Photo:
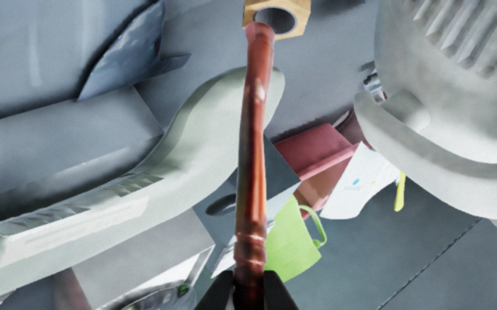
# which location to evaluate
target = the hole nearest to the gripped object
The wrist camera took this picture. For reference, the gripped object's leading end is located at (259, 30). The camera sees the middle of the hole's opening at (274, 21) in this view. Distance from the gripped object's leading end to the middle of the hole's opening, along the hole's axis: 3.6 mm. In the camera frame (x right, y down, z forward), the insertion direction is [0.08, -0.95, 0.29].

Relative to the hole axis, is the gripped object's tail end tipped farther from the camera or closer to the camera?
Closer

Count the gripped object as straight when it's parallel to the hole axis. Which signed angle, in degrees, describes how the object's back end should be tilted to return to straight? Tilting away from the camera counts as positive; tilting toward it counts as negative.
+5°

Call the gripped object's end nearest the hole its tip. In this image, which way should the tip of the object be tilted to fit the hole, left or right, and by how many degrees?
Right, 2 degrees

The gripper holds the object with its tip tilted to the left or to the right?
The tip is tilted to the left.

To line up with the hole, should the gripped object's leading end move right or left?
Right

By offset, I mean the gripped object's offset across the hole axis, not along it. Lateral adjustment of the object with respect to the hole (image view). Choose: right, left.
Right

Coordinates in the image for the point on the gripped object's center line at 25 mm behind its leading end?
(256, 95)

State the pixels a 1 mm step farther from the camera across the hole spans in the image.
1.8

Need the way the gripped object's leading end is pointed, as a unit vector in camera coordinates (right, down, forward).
[0.05, -0.93, 0.37]

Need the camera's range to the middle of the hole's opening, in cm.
14.8 cm

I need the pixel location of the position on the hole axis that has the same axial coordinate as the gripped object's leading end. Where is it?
(274, 30)

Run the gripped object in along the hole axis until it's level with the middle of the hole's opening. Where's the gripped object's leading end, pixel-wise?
(260, 20)

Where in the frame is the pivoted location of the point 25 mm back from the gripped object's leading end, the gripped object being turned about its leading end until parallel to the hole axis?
(254, 98)
